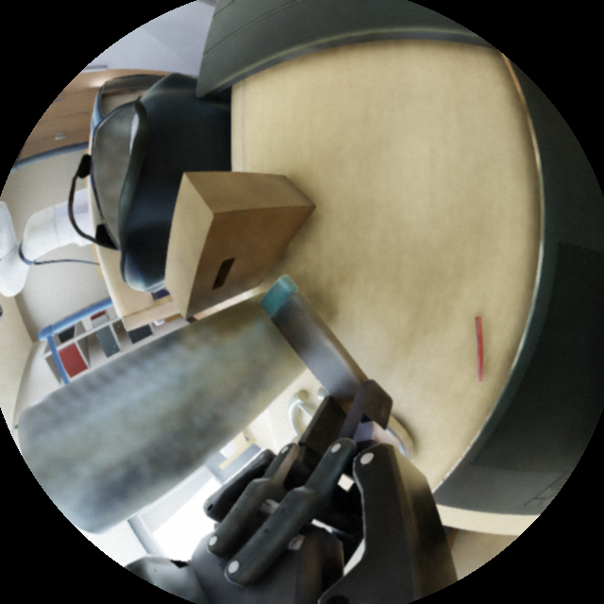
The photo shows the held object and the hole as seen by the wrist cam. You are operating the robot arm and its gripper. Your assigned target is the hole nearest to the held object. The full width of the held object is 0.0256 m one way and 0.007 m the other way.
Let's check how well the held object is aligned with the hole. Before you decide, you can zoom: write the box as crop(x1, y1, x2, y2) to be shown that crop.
crop(130, 210, 400, 480)
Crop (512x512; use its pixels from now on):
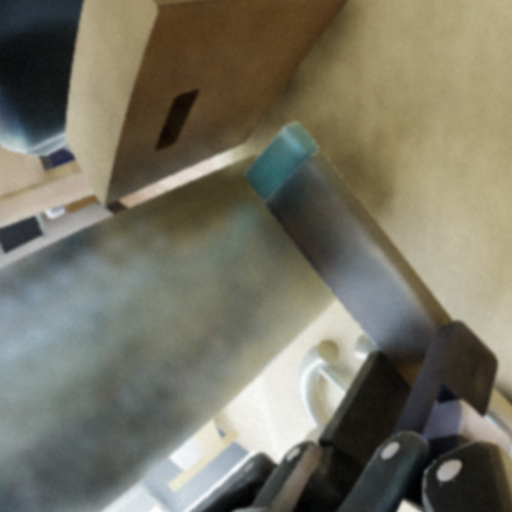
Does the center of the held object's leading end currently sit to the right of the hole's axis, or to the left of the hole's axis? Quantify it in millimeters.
Right, 17.7 mm
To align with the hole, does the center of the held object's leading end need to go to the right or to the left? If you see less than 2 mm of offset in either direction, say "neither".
Left
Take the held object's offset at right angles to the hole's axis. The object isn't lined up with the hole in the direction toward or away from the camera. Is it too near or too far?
Too far
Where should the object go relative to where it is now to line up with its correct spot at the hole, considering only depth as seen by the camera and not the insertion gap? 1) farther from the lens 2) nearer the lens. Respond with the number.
2
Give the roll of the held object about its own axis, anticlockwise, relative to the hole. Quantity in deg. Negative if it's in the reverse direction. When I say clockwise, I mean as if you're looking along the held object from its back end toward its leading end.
-6
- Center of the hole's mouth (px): (175, 122)
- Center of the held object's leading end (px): (268, 148)
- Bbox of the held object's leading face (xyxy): [240, 118, 299, 175]
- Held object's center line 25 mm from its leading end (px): (320, 216)
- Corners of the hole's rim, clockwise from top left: (175, 95), (200, 88), (175, 143), (153, 152)
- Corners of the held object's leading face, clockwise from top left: (284, 124), (299, 118), (255, 168), (240, 175)
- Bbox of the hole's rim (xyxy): [153, 88, 200, 152]
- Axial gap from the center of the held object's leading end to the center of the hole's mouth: 22.5 mm
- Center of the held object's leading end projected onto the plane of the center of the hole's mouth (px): (225, 92)
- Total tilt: 1°
